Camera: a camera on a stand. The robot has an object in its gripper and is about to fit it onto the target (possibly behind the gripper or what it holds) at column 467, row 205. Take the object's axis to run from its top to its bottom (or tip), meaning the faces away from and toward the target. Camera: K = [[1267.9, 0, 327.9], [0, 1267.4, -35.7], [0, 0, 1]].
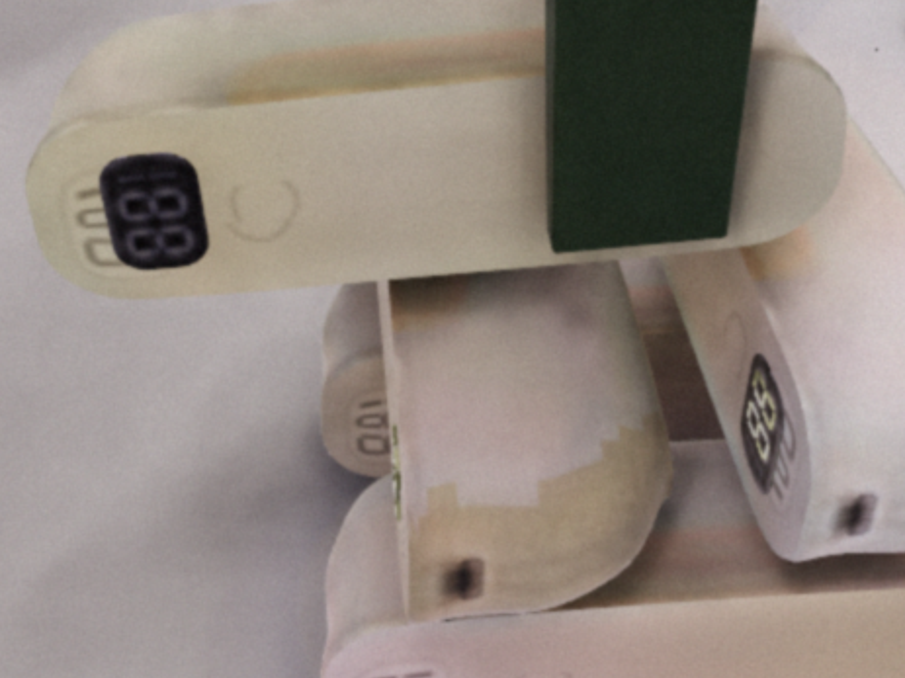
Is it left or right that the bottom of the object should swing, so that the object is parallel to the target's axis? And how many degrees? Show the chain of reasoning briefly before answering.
Bottom at (430, 215)
30 mm back along its center line: (419, 48)
If it were straight, that would be at (432, 47)
The difference has a component of 13.0 px left
At about 7.07 px/mm, that's 13.0 / 7.07 = 1.8 mm
Its top leans asin(1.8 / 30) = 3° that way, so its bottom points right
=> Left, 3°
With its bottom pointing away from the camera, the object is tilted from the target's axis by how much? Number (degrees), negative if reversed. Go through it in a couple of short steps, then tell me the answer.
If it were straight, the object would be seen about 51° from end-on
It's seen about 51° from end-on
Its top leans 51 - 51 = 0°
=> 0
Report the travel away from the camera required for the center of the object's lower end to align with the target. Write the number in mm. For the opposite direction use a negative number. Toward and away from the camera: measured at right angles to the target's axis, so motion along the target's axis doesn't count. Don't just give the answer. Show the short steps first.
Bottom at (430, 215), target at (467, 205)
Gap along the axis ≈ 7.3 mm
Pushed straight on, it lands at (430, 253)
Its miss has a component of 49.2 px closer to the camera
Scale that way ≈ 4.04 px/mm
Offset = 49.2 / 4.04 = 12.2 mm
=> +12.2
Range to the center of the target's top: 21.2 cm
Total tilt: 4°
